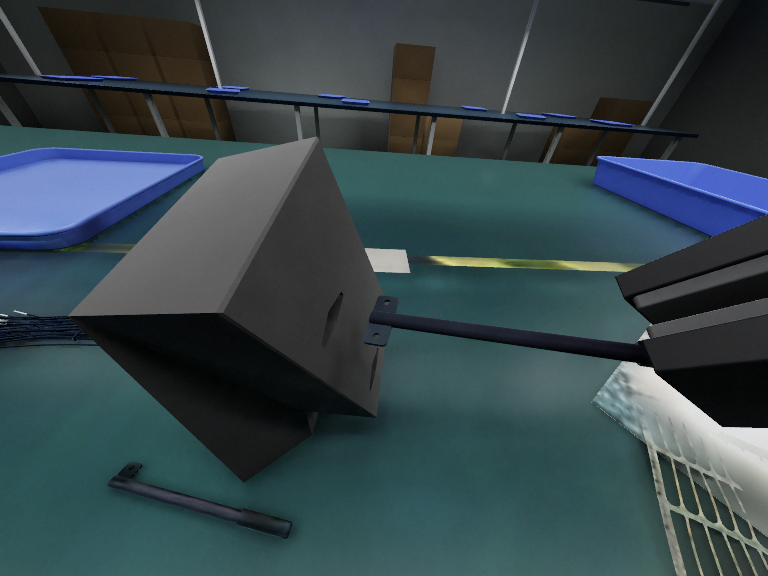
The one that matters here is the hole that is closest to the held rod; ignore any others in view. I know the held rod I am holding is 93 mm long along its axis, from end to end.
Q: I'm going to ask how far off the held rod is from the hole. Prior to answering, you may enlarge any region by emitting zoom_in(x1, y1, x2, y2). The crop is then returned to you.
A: zoom_in(200, 140, 610, 550)
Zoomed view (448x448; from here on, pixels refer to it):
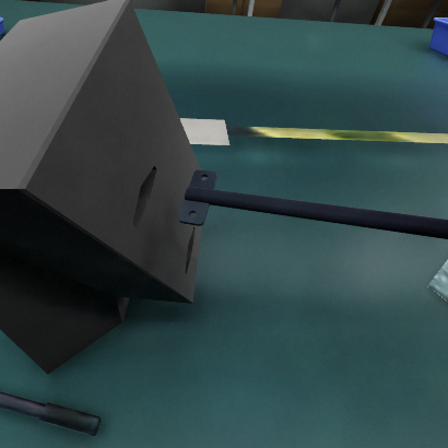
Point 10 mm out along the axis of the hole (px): (177, 192)
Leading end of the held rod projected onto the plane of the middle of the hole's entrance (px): (151, 194)
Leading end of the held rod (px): (186, 193)
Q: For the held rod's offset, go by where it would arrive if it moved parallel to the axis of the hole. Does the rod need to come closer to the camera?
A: Yes.
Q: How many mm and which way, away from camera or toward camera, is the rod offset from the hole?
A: 3.9 mm away from the camera.
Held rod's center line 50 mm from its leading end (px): (382, 220)
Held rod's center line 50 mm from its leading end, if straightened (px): (380, 190)
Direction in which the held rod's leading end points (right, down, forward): [-0.95, -0.09, 0.29]
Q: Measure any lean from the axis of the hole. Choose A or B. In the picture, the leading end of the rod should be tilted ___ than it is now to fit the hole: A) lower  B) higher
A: A
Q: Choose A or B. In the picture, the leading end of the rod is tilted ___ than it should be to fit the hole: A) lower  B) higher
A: B
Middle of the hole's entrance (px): (145, 193)
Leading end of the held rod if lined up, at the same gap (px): (182, 192)
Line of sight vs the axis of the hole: 63 deg
